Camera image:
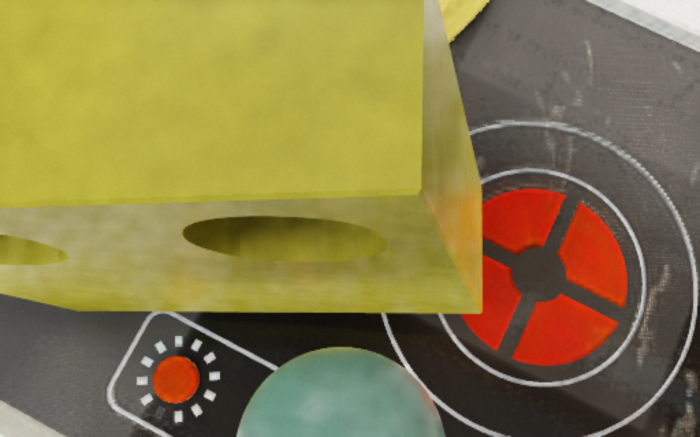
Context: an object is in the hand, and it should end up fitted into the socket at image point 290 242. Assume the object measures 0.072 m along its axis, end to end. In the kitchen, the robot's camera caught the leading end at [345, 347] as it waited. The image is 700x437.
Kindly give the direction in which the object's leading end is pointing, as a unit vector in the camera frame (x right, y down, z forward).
[0.03, -0.97, 0.23]
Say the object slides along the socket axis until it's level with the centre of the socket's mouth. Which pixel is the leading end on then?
[350, 210]
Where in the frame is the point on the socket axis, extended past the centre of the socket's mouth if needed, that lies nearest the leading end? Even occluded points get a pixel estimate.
[283, 355]
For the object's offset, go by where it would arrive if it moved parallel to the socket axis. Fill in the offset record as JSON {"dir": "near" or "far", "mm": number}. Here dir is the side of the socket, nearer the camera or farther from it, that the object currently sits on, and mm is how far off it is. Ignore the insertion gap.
{"dir": "near", "mm": 19.0}
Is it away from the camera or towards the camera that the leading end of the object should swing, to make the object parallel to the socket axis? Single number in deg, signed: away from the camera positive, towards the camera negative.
1
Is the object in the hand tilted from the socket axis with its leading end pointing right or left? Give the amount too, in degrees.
0 degrees
